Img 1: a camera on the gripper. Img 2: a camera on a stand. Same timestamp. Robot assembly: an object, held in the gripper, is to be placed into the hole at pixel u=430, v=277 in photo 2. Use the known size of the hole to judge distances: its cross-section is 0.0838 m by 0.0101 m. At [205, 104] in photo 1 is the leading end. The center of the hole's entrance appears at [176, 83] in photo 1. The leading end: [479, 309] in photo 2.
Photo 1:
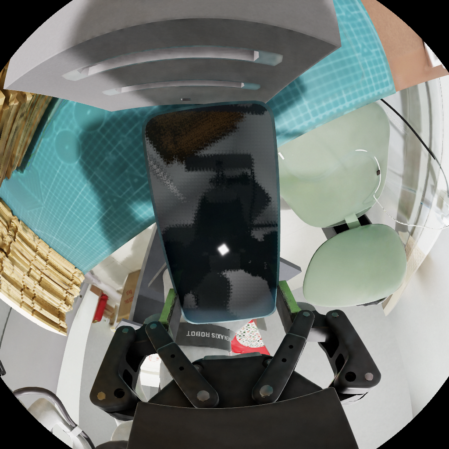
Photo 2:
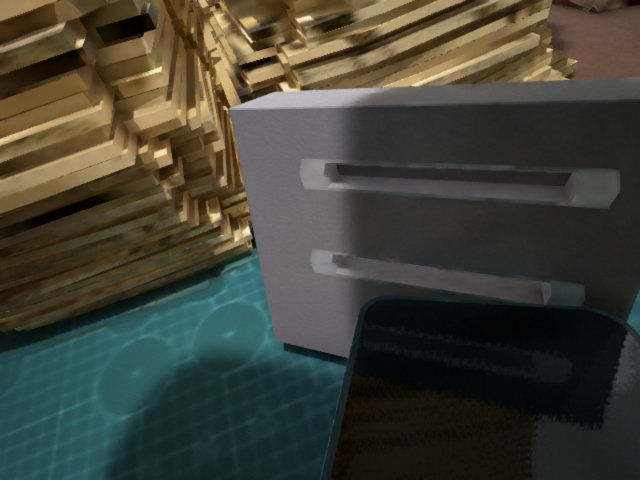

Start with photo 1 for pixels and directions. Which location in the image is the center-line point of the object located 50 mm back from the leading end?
[213, 182]
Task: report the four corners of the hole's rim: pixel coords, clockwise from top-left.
[112, 89], [245, 82], [243, 88], [119, 92]
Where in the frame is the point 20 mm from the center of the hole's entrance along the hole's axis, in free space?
[174, 112]
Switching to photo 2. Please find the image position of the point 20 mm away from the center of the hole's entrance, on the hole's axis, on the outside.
[422, 309]
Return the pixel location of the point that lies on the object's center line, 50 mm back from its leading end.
[509, 438]
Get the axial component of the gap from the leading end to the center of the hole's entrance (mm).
14.6 mm
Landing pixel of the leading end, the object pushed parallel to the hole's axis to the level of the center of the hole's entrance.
[481, 284]
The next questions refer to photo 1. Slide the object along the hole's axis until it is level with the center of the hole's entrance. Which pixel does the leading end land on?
[206, 83]
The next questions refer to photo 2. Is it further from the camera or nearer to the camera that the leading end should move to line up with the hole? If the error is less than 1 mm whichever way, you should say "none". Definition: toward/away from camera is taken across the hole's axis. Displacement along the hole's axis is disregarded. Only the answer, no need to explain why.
none
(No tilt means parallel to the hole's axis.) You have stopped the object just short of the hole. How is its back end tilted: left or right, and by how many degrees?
Right, 8.7°
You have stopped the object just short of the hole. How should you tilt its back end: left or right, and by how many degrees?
Left, 8.7°
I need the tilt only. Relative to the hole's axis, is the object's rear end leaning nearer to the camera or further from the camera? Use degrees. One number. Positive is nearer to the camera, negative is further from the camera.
3.7
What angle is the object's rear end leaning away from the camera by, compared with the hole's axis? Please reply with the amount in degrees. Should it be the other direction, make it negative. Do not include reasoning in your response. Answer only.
-3.7
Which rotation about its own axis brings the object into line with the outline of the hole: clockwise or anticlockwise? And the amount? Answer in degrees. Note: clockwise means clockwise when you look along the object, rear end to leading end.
Clockwise, 1.0°
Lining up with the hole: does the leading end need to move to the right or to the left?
Left
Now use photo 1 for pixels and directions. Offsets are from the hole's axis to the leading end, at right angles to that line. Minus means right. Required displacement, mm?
18.6 mm
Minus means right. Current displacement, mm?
-18.6 mm
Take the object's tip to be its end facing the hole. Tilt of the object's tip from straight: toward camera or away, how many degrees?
Away, 4.6°
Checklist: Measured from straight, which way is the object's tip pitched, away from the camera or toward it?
The tip is pitched 4.6° away from the camera.
